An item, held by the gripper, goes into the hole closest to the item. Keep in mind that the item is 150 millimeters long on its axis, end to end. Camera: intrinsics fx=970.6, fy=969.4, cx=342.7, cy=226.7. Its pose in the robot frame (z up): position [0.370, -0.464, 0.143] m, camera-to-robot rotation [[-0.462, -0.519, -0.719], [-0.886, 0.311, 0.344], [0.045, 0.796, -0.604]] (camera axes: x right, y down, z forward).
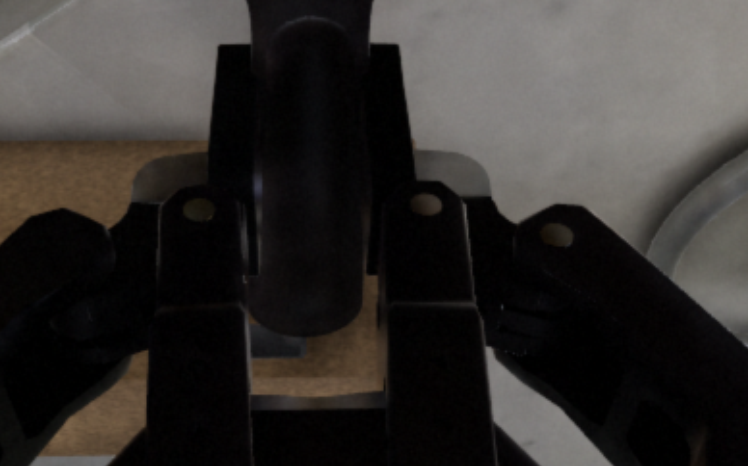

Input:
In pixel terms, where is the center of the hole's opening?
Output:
[238, 341]
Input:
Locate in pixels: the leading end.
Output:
[305, 333]
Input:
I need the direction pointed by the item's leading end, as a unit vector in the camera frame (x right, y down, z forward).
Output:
[-0.02, 0.71, 0.70]
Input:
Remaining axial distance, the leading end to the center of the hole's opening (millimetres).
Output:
2.2 mm
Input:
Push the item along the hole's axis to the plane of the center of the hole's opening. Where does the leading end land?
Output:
[305, 338]
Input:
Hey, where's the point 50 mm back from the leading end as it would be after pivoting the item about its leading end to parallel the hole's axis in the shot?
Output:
[303, 194]
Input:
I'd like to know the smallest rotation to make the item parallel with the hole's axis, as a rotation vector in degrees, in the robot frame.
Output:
[-4, -7, 0]
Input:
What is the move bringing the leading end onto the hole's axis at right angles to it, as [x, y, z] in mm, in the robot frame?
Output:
[7.3, 13.3, 0.3]
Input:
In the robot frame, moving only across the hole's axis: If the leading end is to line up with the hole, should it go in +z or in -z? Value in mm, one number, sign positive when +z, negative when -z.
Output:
0.3
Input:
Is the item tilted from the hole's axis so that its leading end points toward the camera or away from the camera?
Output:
Toward
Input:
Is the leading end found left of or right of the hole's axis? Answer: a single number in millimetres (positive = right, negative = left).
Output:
15.1
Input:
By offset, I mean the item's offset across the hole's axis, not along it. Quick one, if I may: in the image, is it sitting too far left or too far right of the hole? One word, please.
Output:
right
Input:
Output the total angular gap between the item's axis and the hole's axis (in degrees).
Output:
8 deg
